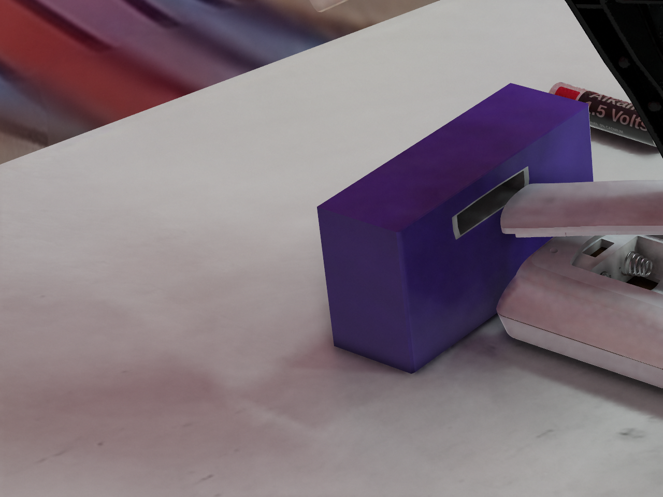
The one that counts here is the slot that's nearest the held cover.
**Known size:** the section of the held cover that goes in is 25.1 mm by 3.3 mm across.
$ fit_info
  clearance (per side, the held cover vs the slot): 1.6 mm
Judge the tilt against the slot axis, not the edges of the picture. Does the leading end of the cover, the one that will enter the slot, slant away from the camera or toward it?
toward
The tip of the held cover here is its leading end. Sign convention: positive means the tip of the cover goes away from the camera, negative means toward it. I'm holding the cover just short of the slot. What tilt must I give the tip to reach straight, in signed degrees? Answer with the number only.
14
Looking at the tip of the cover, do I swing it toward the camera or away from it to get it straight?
Away
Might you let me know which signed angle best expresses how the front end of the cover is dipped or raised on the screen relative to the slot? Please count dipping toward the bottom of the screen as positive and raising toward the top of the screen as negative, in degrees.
+17°
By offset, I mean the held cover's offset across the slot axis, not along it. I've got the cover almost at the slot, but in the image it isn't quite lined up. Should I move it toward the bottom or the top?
top
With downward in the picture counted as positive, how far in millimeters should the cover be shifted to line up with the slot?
-0.6 mm
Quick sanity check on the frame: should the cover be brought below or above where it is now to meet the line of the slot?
Above
